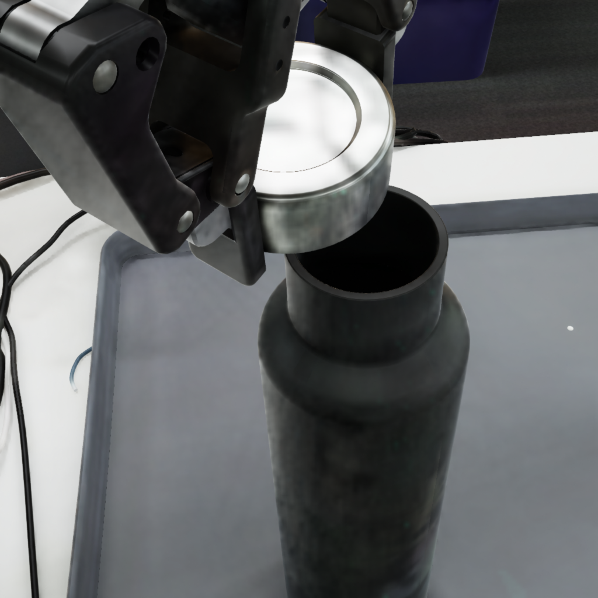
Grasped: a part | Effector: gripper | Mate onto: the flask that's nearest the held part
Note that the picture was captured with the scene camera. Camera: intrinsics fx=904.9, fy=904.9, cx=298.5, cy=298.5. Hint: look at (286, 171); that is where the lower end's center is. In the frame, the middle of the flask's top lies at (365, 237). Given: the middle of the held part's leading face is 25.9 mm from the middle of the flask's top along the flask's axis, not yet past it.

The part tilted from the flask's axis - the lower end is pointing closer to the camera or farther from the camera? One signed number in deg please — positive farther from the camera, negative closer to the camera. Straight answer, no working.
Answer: 8
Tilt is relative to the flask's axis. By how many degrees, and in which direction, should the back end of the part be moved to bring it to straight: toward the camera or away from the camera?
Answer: 8°, away from the camera
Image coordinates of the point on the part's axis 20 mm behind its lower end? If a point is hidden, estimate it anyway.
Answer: (285, 121)
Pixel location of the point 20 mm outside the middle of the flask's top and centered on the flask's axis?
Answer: (366, 188)
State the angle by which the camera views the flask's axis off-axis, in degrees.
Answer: 44 degrees
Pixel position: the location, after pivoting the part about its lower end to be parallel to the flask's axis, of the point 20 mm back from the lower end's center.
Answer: (283, 114)
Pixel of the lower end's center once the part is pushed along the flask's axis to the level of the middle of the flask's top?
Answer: (291, 236)
